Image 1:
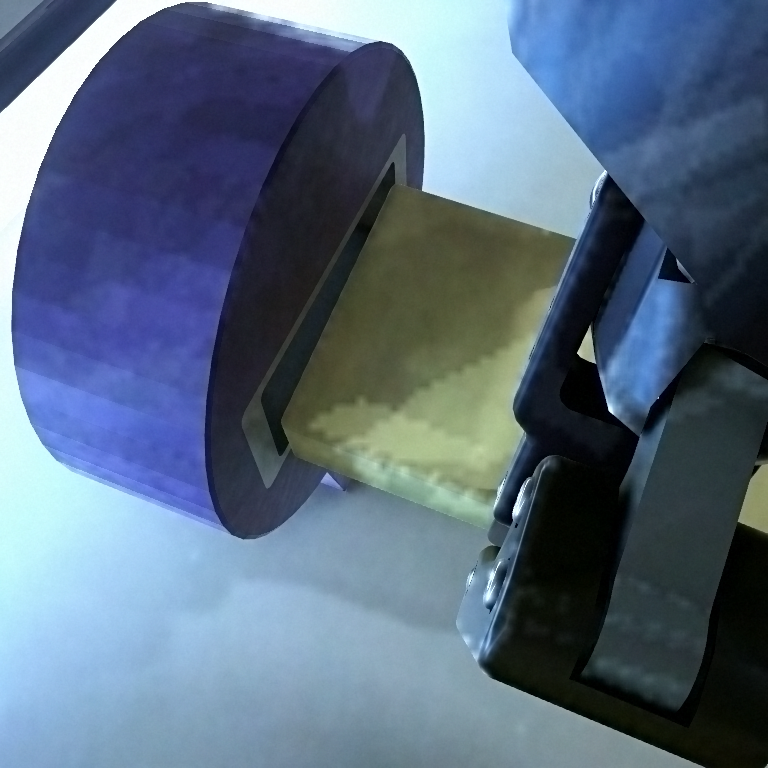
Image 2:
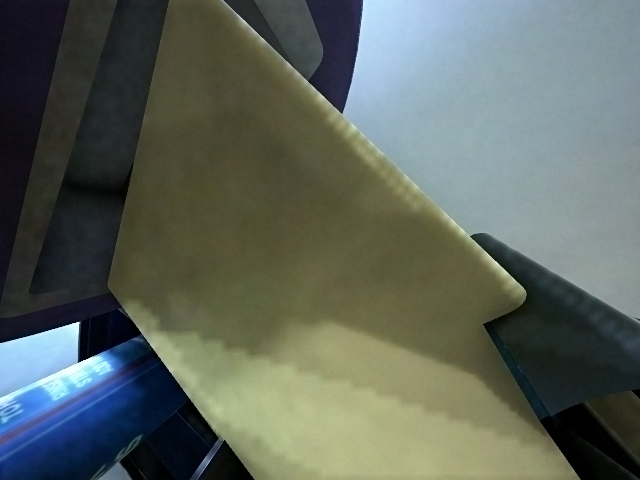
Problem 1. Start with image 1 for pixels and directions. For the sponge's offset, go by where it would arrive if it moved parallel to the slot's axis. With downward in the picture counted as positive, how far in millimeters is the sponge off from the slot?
+2.4 mm
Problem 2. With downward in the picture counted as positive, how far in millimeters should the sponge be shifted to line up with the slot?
-2.4 mm
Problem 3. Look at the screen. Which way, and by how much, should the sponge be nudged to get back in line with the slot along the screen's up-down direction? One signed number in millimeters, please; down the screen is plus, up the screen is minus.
-2.4 mm
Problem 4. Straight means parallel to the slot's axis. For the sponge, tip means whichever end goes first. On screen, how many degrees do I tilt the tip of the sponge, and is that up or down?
2°, down
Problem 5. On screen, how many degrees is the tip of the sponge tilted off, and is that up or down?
2°, up
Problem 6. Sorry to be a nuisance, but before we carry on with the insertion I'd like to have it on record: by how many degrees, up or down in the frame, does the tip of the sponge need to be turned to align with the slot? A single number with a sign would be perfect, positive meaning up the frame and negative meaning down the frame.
-2°
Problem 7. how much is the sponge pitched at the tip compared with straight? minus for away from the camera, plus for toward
+4°
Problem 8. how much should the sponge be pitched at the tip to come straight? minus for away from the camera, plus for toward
-4°
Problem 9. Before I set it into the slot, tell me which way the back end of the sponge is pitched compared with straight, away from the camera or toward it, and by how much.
Away from the camera by 4°
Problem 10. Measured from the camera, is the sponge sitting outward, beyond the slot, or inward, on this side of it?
Outward
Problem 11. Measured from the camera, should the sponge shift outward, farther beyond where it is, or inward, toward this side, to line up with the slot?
Inward
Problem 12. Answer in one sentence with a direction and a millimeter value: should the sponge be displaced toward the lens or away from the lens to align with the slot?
It should be displaced 2.8 mm toward the lens.
